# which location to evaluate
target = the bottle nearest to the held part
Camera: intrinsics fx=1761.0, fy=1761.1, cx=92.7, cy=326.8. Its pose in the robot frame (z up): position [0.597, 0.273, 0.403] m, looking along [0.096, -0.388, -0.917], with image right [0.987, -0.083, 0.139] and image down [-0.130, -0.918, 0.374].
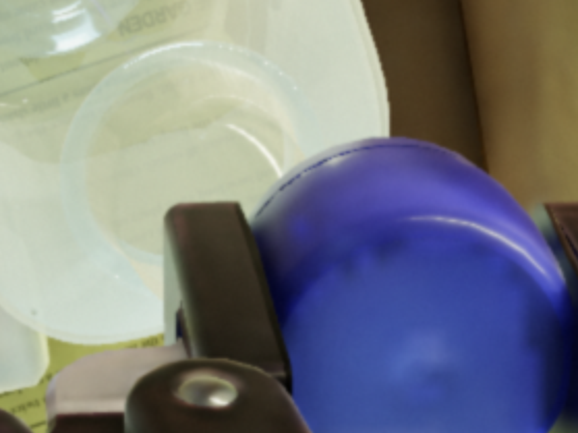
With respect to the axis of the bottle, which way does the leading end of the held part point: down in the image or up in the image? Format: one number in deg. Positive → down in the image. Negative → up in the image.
-3
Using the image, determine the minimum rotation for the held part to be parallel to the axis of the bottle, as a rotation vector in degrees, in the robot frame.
[-3, 7, 0]
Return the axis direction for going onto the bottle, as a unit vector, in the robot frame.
[0.00, 0.00, -1.00]
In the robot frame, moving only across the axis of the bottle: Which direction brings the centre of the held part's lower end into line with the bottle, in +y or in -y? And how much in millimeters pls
-y, 3.4 mm
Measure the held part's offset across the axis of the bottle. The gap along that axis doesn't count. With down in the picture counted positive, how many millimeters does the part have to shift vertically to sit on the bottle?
4.1 mm
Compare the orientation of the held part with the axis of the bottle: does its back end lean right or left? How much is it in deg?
Left, 6°
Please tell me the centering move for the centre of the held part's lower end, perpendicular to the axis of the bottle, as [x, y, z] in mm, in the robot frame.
[-9.1, -3.4, 0.0]
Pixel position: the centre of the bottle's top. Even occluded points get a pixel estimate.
(225, 223)
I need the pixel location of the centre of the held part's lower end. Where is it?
(374, 271)
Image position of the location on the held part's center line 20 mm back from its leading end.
(414, 363)
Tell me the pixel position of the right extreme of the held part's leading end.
(519, 270)
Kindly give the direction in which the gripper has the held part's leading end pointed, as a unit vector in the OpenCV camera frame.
[-0.03, -0.43, 0.90]
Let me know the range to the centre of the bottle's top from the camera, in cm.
20.0 cm
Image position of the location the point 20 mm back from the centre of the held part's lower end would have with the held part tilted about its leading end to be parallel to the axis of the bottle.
(439, 350)
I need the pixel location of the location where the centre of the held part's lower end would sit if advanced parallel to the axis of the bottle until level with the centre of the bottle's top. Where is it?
(303, 185)
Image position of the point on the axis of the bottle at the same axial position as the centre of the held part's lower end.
(285, 315)
